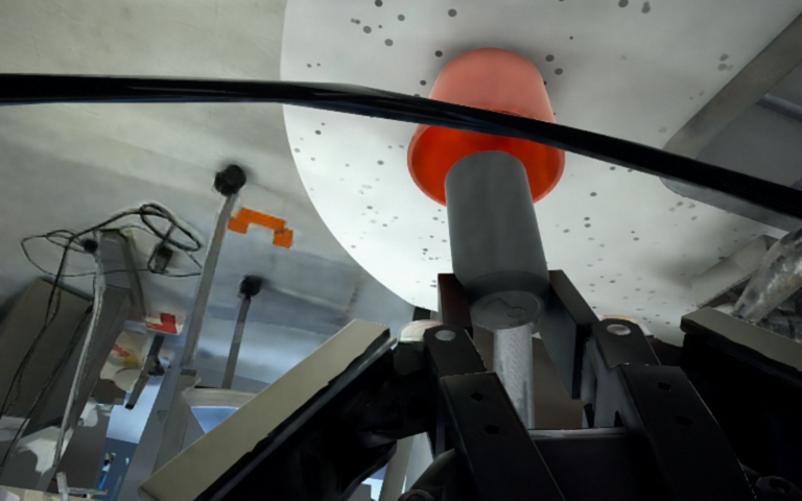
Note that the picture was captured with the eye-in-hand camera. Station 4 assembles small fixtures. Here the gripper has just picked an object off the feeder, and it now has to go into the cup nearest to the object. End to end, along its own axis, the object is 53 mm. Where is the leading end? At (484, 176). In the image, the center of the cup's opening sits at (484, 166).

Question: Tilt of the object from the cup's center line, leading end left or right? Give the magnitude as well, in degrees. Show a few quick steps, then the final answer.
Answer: Leading end at (484, 176)
50 mm back along its center line: (504, 301)
If it were straight, that would be at (477, 303)
The difference has a component of 26.6 px right
At about 3.48 px/mm, that's 26.6 / 3.48 = 7.6 mm
Its back end leans asin(7.6 / 50) = 9° that way, so its leading end points left
=> 9 degrees left
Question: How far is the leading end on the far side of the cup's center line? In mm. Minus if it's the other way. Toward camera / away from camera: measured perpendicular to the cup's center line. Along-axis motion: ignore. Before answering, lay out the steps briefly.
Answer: Leading end at (484, 176), cup at (484, 166)
Gap along the axis ≈ 12.1 mm
Pushed straight in, it lands at (485, 151)
Its miss has a component of 15.3 px toward the camera
Scale that way ≈ 1.96 px/mm
Offset = 15.3 / 1.96 = 7.8 mm
=> -7.8
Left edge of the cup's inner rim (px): (411, 164)
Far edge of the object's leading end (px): (483, 202)
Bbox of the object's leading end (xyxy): [444, 147, 524, 202]
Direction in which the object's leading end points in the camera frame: [-0.02, -0.80, 0.59]
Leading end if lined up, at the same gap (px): (482, 191)
